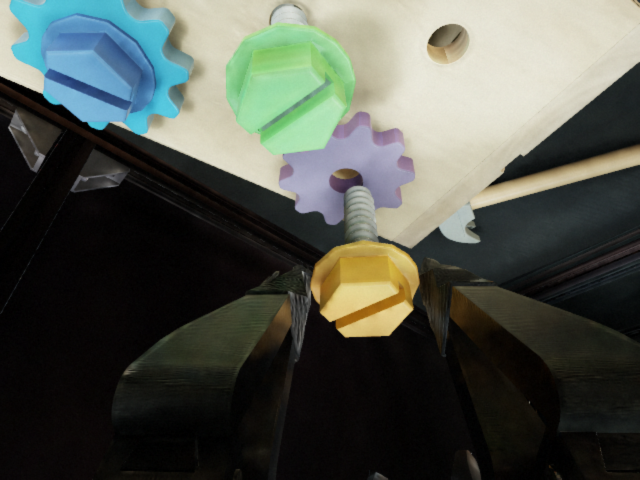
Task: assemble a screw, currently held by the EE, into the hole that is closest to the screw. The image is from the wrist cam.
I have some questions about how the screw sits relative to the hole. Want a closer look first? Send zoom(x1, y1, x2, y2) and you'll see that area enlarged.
zoom(260, 140, 450, 330)
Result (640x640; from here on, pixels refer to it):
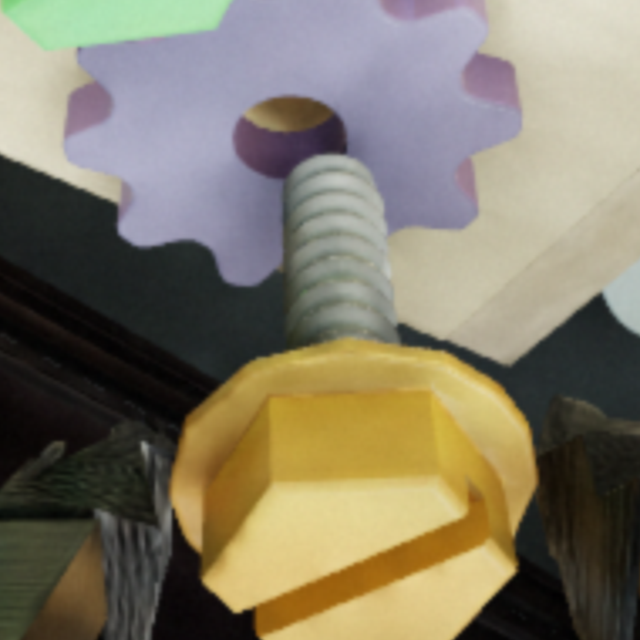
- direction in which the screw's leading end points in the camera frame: [0.03, -0.64, 0.77]
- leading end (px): [328, 189]

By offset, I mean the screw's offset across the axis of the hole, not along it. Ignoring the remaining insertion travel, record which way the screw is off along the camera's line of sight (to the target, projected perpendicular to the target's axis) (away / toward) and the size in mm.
Away, 3.6 mm
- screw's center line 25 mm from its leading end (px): [337, 324]
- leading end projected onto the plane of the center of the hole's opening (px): [327, 160]
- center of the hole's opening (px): [289, 139]
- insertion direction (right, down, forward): [0.03, -0.77, 0.64]

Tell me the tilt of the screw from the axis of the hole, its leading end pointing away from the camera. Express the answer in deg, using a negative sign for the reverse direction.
+11

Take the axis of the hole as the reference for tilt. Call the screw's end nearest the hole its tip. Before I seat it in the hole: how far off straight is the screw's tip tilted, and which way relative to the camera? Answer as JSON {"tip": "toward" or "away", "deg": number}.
{"tip": "away", "deg": 11}
